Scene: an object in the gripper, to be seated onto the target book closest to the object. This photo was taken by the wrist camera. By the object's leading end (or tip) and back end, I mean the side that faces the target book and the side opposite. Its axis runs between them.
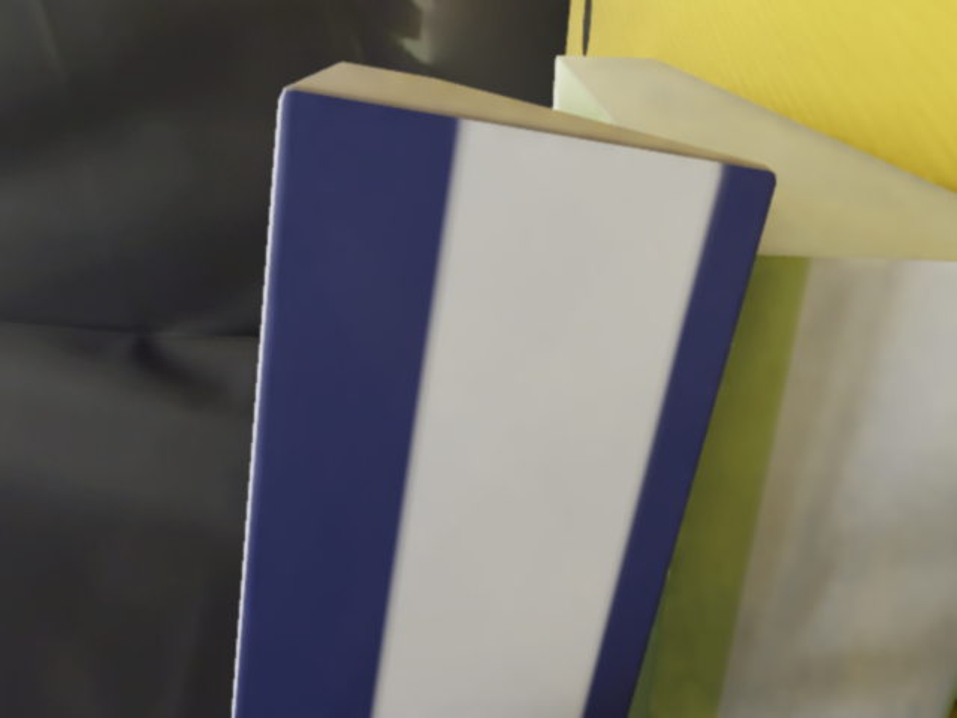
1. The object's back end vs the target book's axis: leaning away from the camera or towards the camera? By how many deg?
12 deg towards
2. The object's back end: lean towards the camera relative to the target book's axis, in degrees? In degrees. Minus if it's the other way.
12
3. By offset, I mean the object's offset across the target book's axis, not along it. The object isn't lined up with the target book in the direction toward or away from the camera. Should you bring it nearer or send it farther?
Farther
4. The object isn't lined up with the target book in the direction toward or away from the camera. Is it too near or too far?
Too near
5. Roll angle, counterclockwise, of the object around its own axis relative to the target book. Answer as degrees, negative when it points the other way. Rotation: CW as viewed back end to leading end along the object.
5
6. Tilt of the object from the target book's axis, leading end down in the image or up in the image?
Down
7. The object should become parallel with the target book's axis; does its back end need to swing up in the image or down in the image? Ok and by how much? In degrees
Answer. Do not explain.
4 deg down
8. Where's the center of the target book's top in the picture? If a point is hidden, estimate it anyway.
(566, 368)
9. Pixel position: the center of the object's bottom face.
(443, 413)
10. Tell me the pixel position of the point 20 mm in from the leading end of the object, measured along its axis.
(364, 406)
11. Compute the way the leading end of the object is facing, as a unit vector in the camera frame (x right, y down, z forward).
[0.98, 0.10, 0.20]
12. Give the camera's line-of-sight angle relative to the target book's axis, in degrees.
84
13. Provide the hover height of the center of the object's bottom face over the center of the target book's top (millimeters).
34.1
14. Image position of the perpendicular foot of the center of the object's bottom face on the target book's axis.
(451, 364)
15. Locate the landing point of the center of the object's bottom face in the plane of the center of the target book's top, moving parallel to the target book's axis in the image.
(577, 417)
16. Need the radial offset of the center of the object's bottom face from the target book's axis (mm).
34.6
